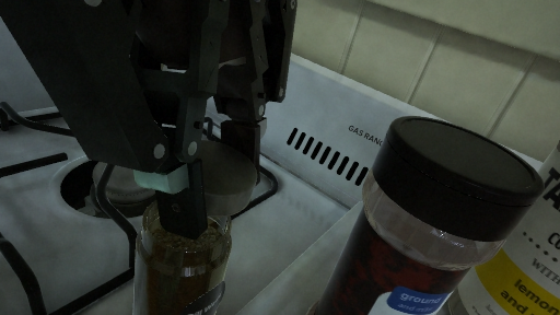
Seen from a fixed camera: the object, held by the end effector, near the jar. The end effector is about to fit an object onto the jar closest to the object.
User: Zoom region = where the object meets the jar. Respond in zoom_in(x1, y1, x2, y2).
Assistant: zoom_in(110, 105, 320, 315)
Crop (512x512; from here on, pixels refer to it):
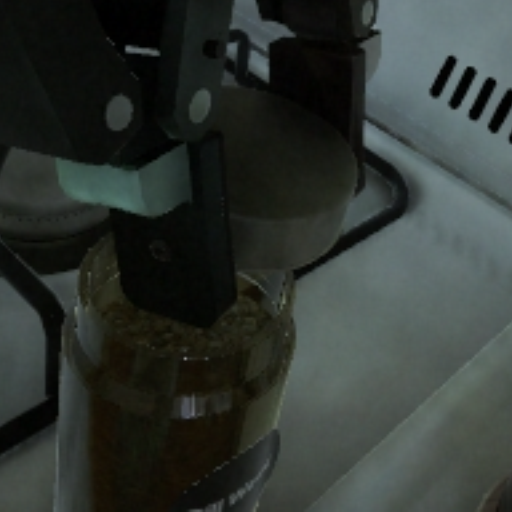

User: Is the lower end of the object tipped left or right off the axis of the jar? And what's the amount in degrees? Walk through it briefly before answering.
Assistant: Lower end at [238, 197]
10 mm back along its center line: [248, 159]
If it were straight, that would be at [245, 158]
The difference has a component of 3.5 px right
At about 5.03 px/mm, that's 3.5 / 5.03 = 0.7 mm
Its upper end leans asin(0.7 / 10) = 4° that way, so its lower end points left
=> Left, 4°

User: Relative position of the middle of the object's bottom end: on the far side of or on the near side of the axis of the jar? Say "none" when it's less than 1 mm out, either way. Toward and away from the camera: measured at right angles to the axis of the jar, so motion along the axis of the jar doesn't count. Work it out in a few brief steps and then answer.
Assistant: Lower end at [238, 197], jar at [191, 277]
Gap along the axis ≈ 2.9 mm
Pushed straight on, it lands at [236, 208]
Its miss has a component of 74.1 px to the far side
Scale that way ≈ 3.29 px/mm
Offset = 74.1 / 3.29 = 22.5 mm
=> Far side
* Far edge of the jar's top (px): [203, 212]
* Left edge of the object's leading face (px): [126, 176]
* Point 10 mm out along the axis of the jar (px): [197, 236]
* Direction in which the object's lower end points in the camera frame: [-0.31, 0.80, 0.51]
